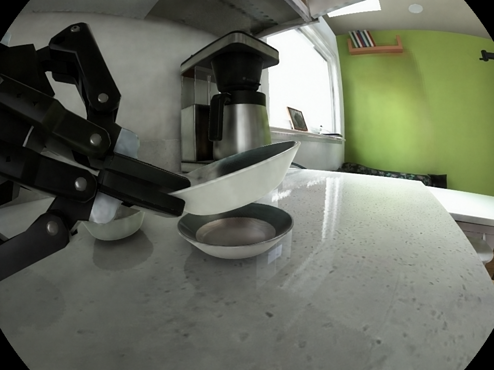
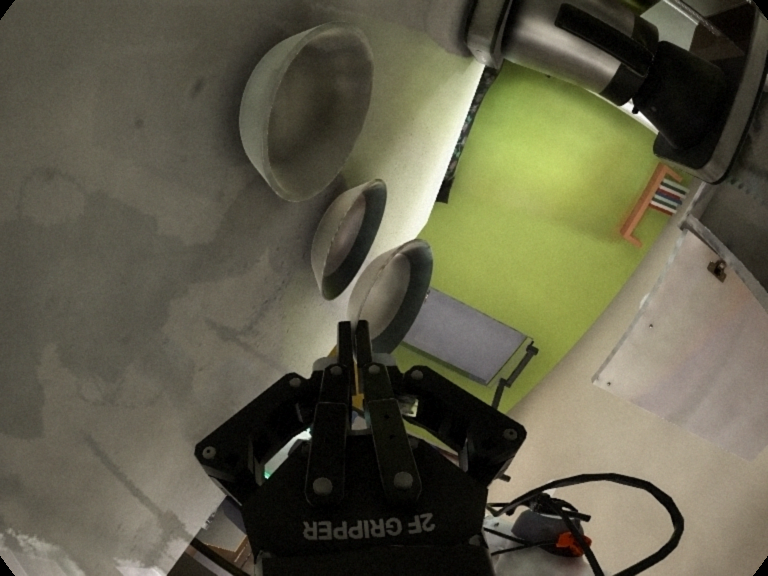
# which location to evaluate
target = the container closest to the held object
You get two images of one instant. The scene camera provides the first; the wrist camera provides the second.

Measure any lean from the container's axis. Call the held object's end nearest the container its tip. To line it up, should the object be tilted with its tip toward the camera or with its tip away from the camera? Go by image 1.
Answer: Tilt it 2° with its tip toward the camera.
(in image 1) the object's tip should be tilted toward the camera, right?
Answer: yes
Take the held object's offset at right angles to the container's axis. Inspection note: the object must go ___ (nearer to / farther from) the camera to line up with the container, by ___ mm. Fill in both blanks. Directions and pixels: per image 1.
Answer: Farther from, 27.3 mm
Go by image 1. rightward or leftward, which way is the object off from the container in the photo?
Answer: rightward
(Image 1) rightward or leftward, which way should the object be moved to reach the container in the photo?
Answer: leftward
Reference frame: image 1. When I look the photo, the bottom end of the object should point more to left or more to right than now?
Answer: left
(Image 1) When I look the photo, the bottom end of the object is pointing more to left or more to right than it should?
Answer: right
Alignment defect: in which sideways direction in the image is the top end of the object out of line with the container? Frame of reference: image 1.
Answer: Left
